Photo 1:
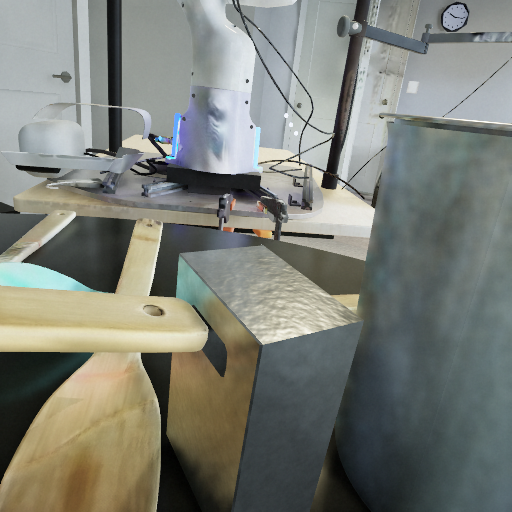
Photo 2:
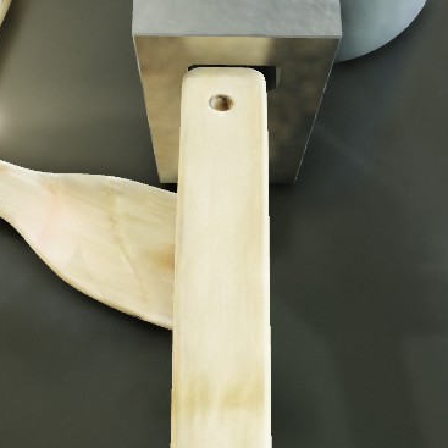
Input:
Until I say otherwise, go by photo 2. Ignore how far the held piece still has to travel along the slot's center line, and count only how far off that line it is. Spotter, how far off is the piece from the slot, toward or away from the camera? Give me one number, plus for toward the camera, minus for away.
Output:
+5 mm

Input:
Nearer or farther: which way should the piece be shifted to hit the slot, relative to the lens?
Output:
Farther

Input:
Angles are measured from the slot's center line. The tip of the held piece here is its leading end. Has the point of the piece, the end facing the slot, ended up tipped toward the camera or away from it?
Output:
Away from it

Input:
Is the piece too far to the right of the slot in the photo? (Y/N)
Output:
N

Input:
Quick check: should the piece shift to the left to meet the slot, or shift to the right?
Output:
It should shift to the right.
